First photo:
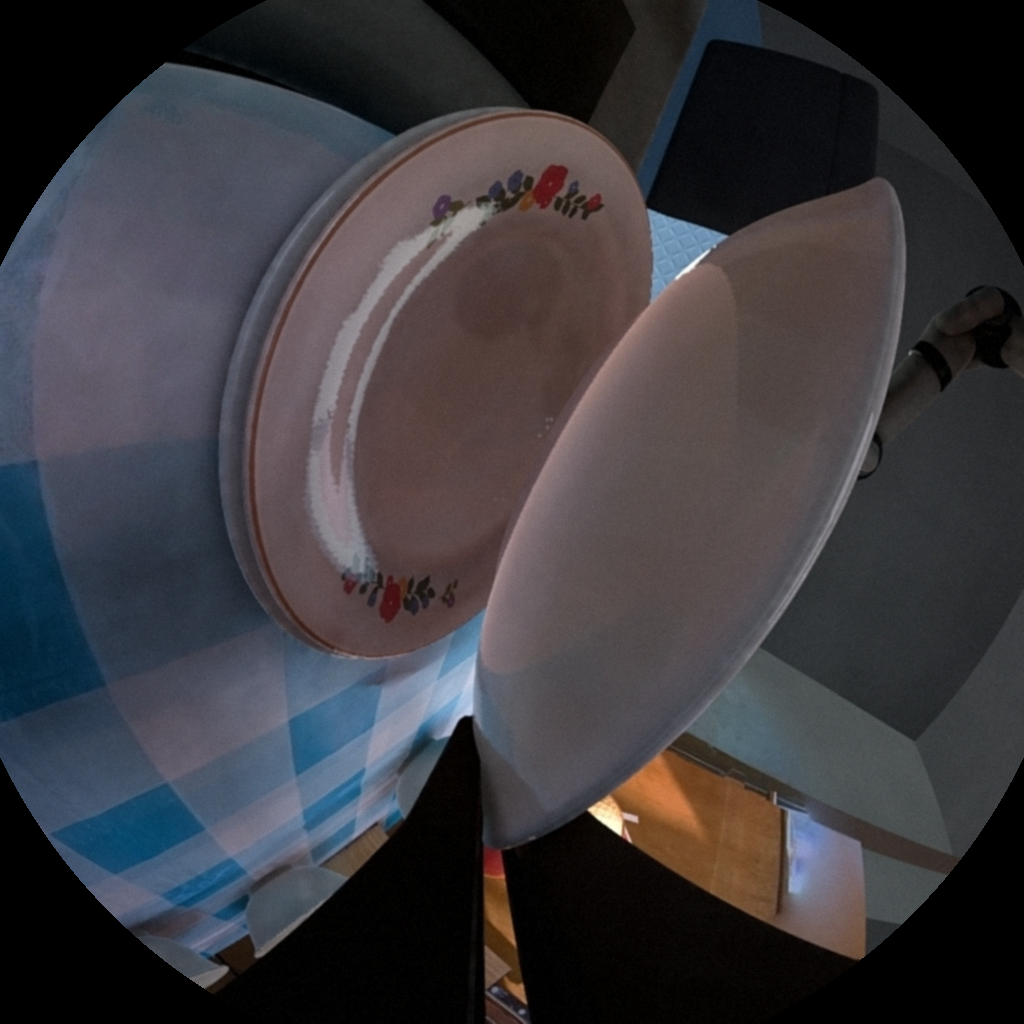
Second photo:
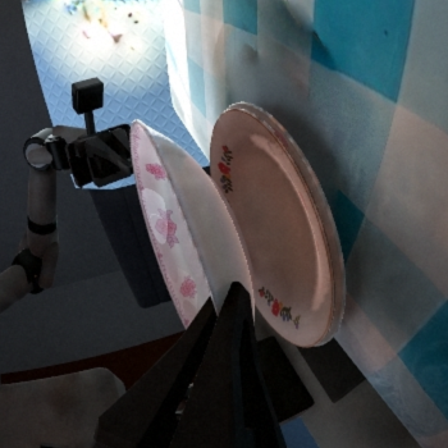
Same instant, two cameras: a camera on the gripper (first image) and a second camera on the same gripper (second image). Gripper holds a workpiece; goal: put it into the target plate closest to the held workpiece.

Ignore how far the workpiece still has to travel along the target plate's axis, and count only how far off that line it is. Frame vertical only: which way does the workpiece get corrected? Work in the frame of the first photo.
Toward the bottom
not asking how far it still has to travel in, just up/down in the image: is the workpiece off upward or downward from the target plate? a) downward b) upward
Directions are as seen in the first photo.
b
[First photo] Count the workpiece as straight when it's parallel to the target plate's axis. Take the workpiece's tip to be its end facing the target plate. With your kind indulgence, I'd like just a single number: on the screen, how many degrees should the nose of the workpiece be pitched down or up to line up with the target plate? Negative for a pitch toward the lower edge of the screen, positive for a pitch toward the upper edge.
-3°
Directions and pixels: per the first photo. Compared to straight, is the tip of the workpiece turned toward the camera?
No
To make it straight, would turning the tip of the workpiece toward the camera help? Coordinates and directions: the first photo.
Yes
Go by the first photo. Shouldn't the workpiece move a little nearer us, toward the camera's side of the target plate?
Yes
